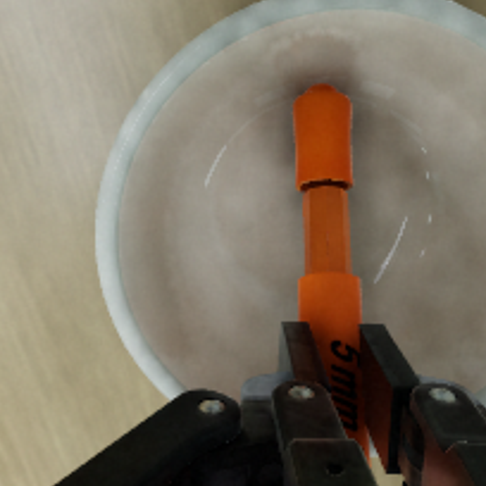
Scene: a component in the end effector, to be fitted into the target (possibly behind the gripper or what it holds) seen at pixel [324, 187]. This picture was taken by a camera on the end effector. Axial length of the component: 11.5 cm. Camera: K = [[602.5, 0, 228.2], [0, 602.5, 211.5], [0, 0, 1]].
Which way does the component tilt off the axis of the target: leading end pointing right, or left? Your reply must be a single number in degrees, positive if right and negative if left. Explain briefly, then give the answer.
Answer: Leading end at (325, 194)
50 mm back along its center line: (331, 361)
If it were straight, that would be at (330, 363)
The difference has a component of 1.0 px right
At about 3.62 px/mm, that's 1.0 / 3.62 = 0.3 mm
Its back end leans asin(0.3 / 50) = 0° that way
Final answer: 0
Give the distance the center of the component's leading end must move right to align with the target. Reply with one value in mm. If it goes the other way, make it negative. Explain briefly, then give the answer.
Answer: Leading end at (325, 194), target at (324, 187)
Gap along the axis ≈ 2.5 mm
Pushed straight in, it lands at (325, 186)
Its miss has a component of 0.9 px right
Scale that way ≈ 3.3 px/mm
Offset = 0.9 / 3.3 = 0.3 mm
Final answer: -0.3
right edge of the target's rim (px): (349, 186)
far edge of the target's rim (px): (324, 193)
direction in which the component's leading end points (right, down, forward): [0.03, -0.93, 0.36]
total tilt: 6°
